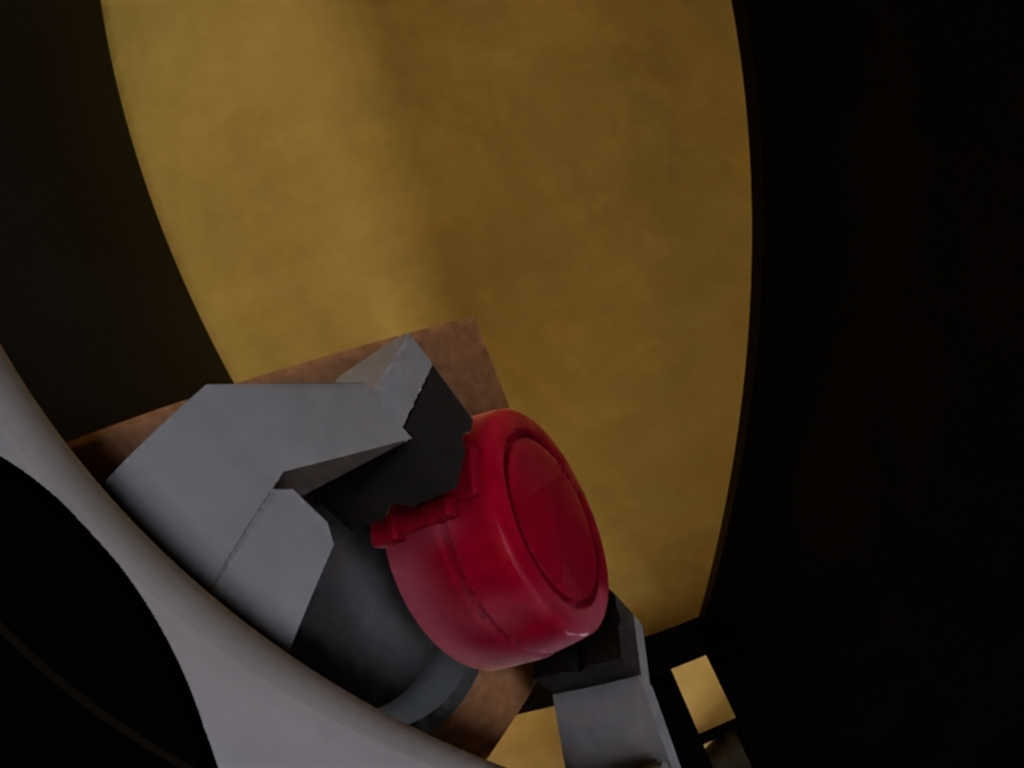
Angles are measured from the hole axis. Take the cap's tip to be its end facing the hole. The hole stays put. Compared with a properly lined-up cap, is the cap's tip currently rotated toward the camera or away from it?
The tip is rotated 7° toward the camera.
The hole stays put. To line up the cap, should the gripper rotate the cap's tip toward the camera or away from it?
Rotate the tip 7° away from the camera.
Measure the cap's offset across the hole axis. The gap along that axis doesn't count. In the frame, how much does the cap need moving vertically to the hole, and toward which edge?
9.4 mm, toward the bottom edge
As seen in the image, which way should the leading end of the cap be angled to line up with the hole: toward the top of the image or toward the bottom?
top
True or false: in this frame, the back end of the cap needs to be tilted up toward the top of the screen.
False
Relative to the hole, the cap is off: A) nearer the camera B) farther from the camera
B
